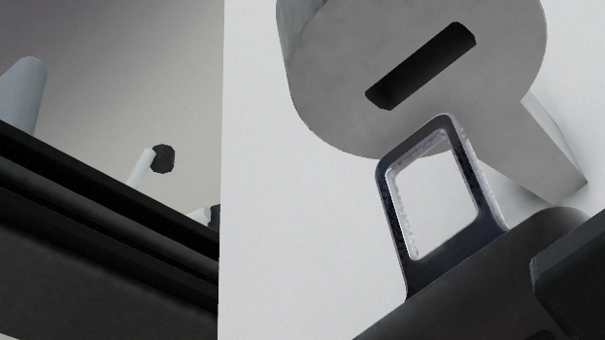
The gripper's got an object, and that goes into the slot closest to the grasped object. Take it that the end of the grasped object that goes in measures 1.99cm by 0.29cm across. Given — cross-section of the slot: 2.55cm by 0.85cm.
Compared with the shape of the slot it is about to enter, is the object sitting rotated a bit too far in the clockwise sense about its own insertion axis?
Yes
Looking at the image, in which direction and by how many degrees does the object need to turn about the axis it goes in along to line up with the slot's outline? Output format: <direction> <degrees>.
counterclockwise 2
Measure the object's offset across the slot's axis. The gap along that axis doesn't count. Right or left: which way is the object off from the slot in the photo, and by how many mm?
Left, 6.2 mm
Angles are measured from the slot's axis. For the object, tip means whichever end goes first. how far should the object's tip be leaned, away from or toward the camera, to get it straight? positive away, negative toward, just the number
-5°
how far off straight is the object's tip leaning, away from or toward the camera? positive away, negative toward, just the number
+5°
